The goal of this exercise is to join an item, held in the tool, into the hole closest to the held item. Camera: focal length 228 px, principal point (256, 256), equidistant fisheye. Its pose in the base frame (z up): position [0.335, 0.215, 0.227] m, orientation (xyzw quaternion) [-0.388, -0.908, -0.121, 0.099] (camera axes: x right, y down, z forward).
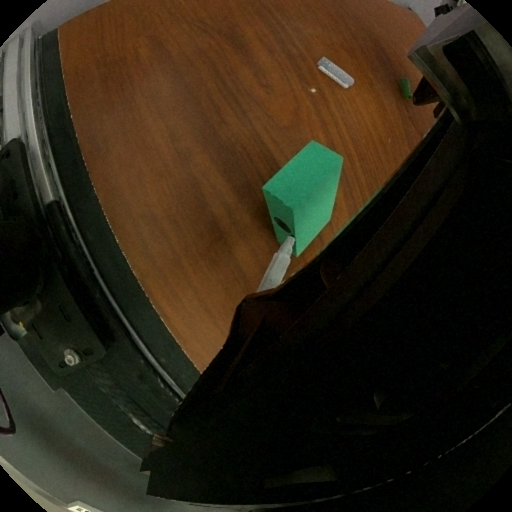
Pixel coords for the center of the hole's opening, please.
(282, 224)

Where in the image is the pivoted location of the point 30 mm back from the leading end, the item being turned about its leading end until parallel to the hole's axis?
(258, 272)

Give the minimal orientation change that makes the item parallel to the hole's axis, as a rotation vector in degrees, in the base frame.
[0, 16, -11]

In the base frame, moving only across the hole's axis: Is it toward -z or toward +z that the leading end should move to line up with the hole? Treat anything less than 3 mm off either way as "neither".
-z

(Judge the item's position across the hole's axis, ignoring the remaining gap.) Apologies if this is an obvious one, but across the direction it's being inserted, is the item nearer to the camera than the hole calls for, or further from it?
nearer

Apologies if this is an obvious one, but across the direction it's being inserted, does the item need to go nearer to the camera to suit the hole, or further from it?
further

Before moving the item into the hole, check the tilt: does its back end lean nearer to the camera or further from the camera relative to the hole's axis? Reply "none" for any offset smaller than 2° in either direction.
nearer

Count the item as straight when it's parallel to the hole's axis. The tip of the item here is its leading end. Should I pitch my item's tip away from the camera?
No.

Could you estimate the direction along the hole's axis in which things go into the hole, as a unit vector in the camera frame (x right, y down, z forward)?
[0.68, -0.73, 0.09]

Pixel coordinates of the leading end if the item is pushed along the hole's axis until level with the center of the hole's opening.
(295, 232)

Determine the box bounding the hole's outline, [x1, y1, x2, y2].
[274, 217, 289, 231]

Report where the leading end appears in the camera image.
(292, 235)

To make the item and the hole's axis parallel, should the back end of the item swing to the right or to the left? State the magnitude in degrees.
left, 16°

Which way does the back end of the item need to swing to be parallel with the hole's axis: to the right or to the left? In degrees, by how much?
left, 16°
